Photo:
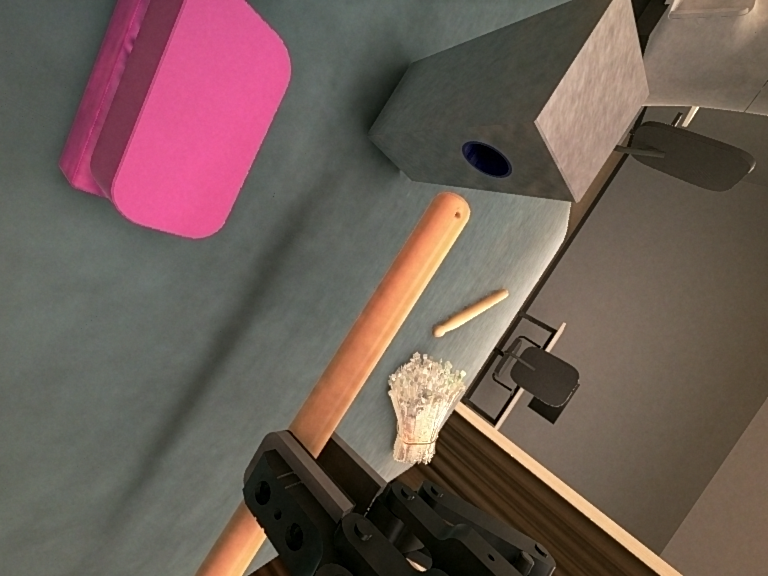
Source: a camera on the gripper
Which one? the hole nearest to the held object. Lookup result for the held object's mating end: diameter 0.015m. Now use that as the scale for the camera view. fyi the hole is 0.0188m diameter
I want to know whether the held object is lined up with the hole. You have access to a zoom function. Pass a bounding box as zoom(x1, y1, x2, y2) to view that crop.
zoom(330, 60, 600, 330)
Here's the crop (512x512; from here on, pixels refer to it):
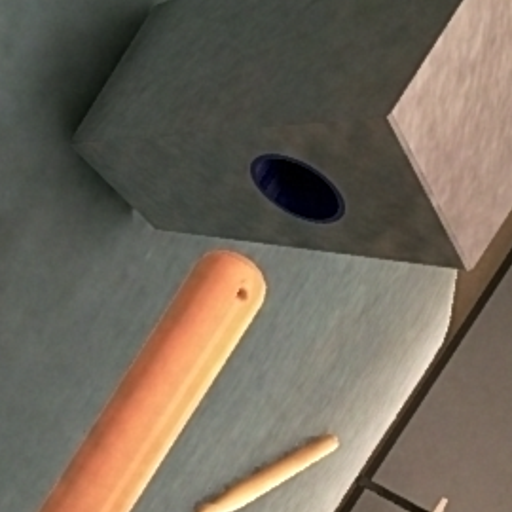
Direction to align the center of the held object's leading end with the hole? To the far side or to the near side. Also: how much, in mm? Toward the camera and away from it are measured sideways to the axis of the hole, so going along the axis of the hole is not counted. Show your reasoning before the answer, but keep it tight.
Leading end at [242, 261], hole at [296, 190]
Gap along the axis ≈ 20.6 mm
Pushed straight in, it lands at [300, 169]
Its miss has a component of 20.3 px to the near side
Scale that way ≈ 2.56 px/mm
Offset = 20.3 / 2.56 = 7.9 mm
=> far side, 7.9 mm
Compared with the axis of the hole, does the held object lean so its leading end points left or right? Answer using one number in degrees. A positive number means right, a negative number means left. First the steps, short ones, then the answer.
Leading end at [242, 261]
50 mm back along its center line: [103, 479]
If it were straight, that would be at [103, 479]
The difference has a component of 0.6 px right
At about 5.13 px/mm, that's 0.6 / 5.13 = 0.1 mm
Its tail end leans asin(0.1 / 50) = 0° that way
=> 0
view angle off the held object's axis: 71°
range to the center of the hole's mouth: 13.7 cm
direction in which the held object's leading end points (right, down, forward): [0.53, -0.84, -0.02]
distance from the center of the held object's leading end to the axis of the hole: 8.1 mm
